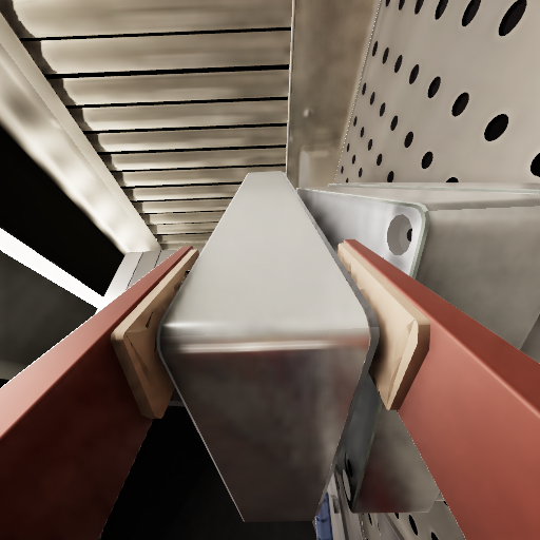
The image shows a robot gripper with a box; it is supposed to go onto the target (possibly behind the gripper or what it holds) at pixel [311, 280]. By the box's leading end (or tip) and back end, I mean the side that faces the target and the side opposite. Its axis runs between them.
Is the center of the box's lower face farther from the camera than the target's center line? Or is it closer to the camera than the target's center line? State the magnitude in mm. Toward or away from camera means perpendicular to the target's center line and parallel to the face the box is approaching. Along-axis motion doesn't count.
Hard to tell from this view: probably between 14.0 mm closer and 8.0 mm farther. A closer look or another angle would help.
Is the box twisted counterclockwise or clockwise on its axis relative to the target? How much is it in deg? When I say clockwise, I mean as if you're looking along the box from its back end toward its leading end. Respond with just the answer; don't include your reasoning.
clockwise, 9°
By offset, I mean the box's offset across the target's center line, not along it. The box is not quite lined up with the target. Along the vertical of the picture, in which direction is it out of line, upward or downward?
Downward
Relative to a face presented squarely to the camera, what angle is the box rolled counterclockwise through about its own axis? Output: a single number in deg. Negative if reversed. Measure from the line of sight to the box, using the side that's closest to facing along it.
-36
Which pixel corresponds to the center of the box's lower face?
(294, 283)
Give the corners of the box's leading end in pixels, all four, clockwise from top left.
(283, 171), (384, 327), (317, 517), (284, 278)
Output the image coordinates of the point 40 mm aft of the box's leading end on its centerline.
(250, 285)
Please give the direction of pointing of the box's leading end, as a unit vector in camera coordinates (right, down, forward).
[1.00, -0.05, -0.01]
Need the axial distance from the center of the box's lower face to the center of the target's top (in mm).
17.0 mm
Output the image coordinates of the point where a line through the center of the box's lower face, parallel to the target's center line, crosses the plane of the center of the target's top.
(313, 283)
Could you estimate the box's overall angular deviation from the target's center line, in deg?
1°
